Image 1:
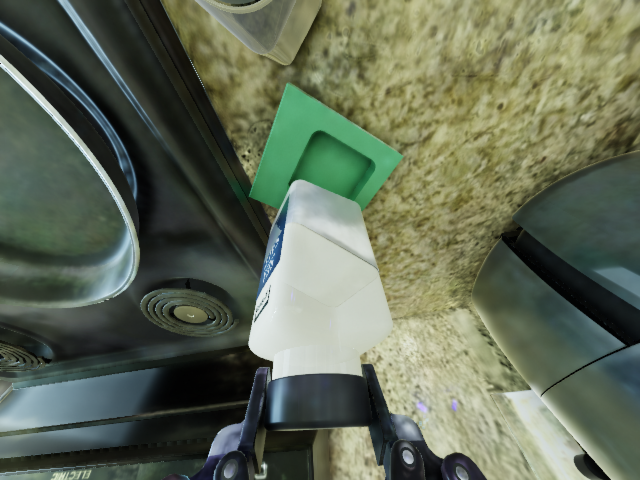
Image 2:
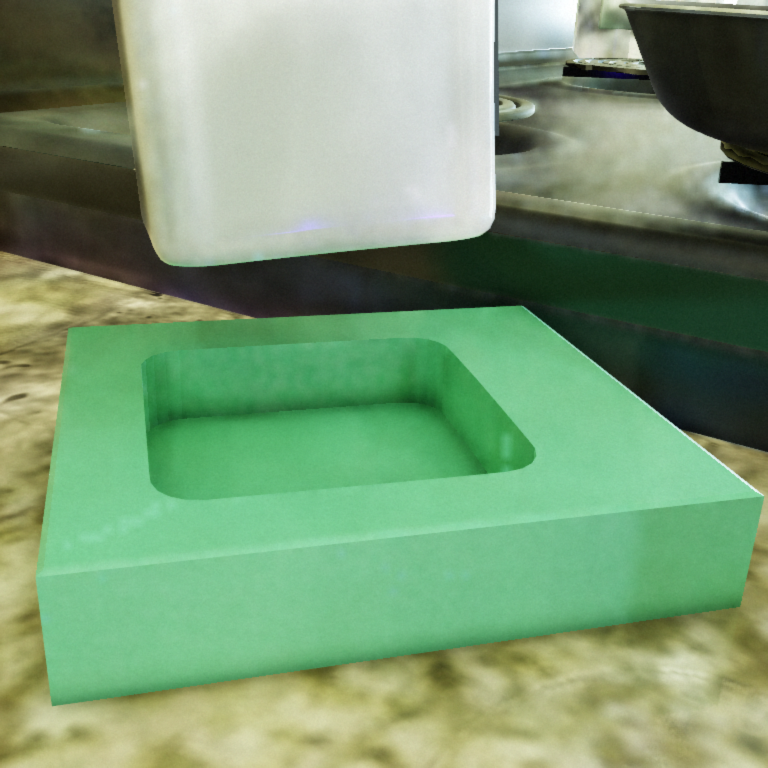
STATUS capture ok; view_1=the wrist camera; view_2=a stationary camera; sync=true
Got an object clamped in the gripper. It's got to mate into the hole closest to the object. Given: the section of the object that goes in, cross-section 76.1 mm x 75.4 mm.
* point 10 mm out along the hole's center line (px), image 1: (330, 182)
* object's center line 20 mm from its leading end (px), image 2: (300, 149)
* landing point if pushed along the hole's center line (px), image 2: (306, 348)
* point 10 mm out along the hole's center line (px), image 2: (325, 361)
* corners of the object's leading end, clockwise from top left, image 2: (147, 230), (405, 206), (505, 237), (163, 273)
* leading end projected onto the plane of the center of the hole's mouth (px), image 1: (313, 203)
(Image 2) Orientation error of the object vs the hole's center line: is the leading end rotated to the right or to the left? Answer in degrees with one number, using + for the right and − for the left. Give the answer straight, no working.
5.1
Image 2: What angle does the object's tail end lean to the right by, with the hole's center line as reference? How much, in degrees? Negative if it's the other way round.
-5.1
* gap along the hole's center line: 2.97 cm
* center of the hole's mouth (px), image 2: (324, 402)
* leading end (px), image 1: (314, 216)
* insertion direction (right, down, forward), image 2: [-0.04, 0.92, 0.38]
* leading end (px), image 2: (307, 233)
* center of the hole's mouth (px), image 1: (330, 179)
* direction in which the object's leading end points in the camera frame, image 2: [0.06, 0.95, 0.29]
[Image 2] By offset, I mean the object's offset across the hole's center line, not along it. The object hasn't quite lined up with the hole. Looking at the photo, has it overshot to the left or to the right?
It has overshot to the left.
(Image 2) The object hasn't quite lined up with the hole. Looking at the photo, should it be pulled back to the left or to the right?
It should be pulled back to the right.
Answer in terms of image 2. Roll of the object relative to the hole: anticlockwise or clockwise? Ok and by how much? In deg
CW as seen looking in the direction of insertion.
1.3° anticlockwise
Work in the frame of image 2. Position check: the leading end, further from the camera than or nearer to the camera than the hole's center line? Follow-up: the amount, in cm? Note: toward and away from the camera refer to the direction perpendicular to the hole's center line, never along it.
3.45 cm further
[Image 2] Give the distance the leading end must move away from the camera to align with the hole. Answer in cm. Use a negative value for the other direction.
-3.45
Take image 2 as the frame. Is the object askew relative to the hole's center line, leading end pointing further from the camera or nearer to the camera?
nearer
